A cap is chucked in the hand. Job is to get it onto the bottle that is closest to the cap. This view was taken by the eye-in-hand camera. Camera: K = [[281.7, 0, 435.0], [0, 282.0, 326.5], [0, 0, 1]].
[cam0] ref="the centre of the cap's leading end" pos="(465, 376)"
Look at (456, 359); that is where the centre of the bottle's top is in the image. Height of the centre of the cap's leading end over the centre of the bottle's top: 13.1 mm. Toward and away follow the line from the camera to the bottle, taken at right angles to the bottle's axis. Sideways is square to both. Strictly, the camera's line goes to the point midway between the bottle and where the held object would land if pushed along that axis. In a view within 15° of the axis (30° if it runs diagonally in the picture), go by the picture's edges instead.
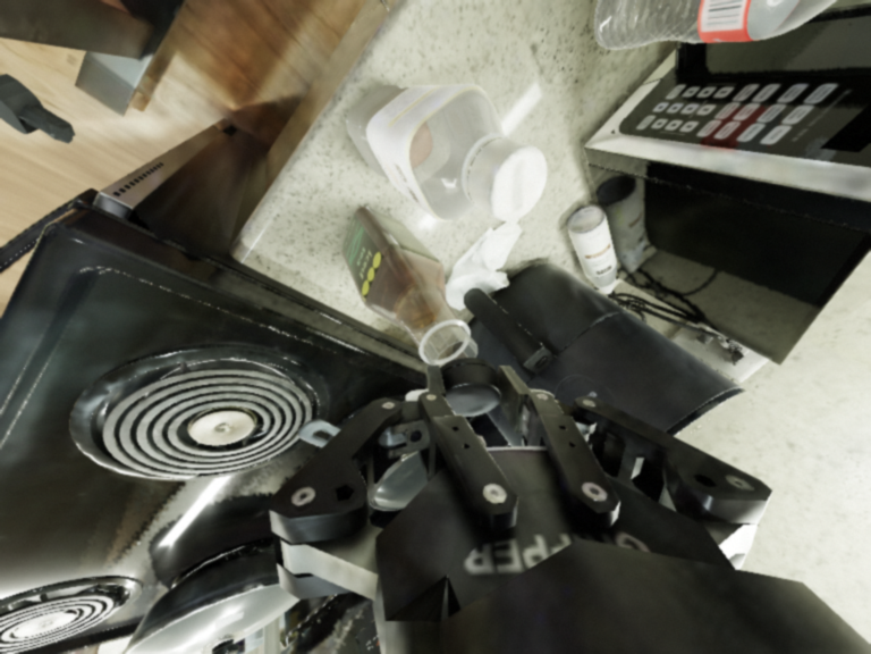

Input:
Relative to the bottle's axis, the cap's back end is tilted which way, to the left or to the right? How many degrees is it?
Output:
Left, 21°
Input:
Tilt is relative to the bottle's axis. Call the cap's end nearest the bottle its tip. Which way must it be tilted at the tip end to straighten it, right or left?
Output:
left
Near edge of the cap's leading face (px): (454, 358)
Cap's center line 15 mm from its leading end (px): (468, 397)
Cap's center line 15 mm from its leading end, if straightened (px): (477, 394)
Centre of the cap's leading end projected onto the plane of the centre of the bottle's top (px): (455, 362)
